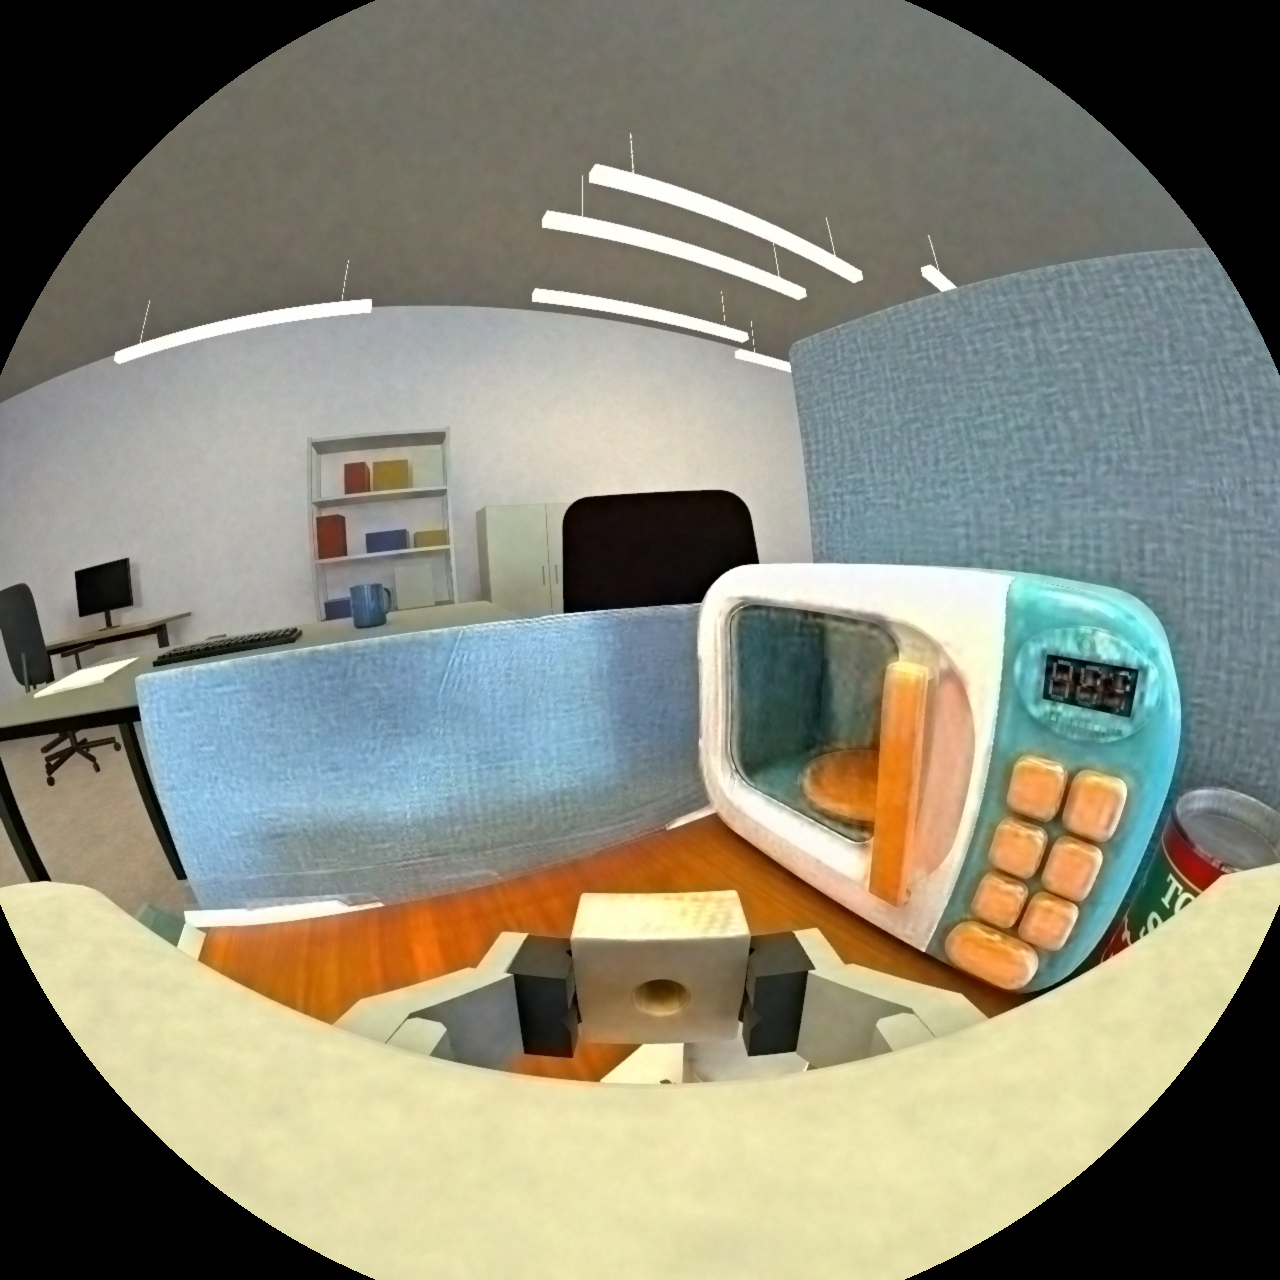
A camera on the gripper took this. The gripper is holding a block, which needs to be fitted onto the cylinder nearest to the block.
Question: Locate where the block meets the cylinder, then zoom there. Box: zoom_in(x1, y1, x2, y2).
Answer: zoom_in(320, 750, 810, 1240)
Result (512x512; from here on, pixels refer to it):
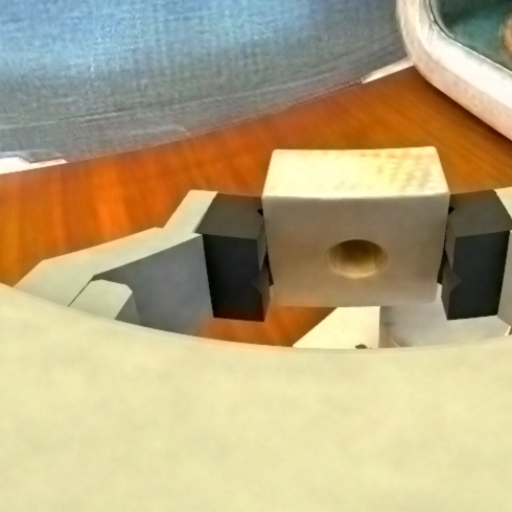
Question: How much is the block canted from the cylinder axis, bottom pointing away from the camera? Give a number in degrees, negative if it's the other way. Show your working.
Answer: If it were straight, the block would be seen about 33° from end-on
It's seen about 41° from end-on
Its rear end leans 41 - 33 = 8° further from the camera, so its bottom points nearer to the camera
Final answer: -8
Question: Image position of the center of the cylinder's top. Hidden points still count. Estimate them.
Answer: (448,306)
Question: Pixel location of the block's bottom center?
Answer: (355,281)
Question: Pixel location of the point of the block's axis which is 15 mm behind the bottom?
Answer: (355,230)
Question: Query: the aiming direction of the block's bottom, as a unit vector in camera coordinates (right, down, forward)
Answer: [0.02, 1.00, 0.06]
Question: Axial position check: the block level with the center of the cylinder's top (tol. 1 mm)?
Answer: No
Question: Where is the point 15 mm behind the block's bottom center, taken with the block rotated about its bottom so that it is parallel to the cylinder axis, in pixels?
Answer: (353,238)
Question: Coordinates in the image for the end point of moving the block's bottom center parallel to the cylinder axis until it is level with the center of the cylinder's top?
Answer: (356,313)
